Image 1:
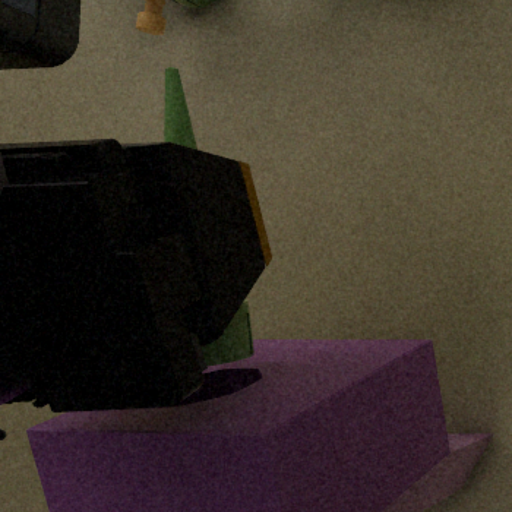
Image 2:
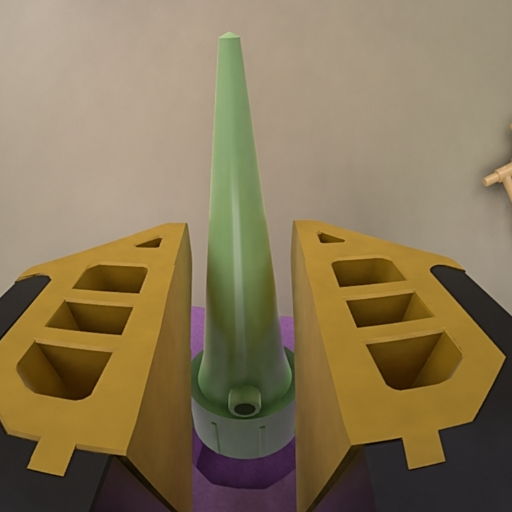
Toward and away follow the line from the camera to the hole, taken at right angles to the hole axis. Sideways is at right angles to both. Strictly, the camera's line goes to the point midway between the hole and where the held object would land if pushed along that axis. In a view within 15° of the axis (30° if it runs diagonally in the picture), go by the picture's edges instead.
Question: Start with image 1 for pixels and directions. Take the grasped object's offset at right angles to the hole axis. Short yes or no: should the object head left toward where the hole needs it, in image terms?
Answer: Yes
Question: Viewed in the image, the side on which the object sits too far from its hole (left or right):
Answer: Right
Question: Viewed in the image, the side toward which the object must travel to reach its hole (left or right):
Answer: Left
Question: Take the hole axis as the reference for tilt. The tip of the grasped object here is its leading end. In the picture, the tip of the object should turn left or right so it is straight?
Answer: right
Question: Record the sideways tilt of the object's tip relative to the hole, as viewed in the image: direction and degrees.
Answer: Left, 5.2°
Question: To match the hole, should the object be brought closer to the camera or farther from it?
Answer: Closer
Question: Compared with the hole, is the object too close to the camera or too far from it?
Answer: Too far
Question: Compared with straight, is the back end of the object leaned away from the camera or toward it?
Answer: Away from the camera
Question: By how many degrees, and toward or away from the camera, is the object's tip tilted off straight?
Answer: 6.5 degrees, toward the camera.
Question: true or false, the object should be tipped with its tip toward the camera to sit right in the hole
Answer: false
